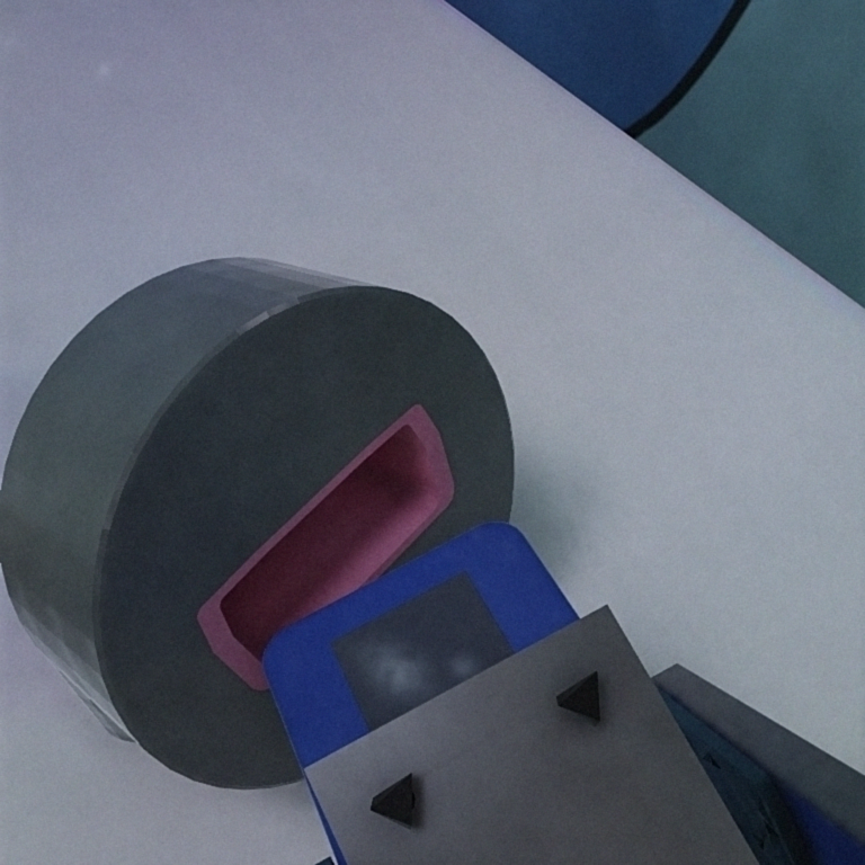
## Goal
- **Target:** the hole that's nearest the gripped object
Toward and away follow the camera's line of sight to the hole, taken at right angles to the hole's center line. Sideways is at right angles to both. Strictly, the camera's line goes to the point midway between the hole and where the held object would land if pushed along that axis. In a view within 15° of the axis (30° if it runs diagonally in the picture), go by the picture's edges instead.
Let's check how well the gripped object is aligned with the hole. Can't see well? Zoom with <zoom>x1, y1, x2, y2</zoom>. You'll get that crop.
<zoom>140, 280, 660, 800</zoom>
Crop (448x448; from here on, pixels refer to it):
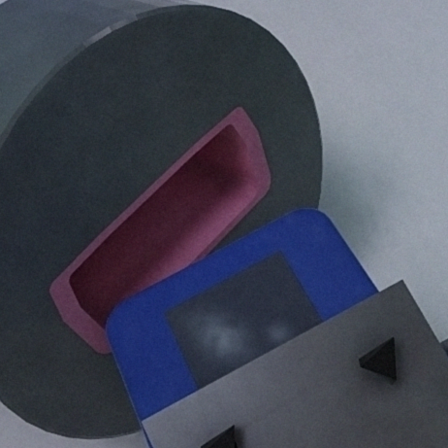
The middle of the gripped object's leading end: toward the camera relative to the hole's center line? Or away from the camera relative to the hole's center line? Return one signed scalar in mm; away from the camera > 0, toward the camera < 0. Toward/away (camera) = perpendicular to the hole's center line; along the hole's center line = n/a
+2.2
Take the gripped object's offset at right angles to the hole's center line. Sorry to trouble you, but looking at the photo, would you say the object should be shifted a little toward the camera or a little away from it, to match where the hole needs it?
toward
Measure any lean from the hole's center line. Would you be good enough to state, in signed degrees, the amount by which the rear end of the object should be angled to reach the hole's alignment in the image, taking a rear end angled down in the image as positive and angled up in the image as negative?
-27°
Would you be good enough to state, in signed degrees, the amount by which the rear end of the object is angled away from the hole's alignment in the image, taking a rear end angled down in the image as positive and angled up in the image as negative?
+27°
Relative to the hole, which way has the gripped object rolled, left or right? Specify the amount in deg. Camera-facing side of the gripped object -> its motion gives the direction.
Left, 1°
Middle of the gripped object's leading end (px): (219, 275)
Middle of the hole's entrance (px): (172, 229)
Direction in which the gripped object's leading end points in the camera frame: [-0.41, -0.62, 0.67]
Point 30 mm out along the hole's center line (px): (257, 273)
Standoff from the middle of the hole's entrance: 18.3 mm
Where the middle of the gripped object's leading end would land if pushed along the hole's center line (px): (169, 248)
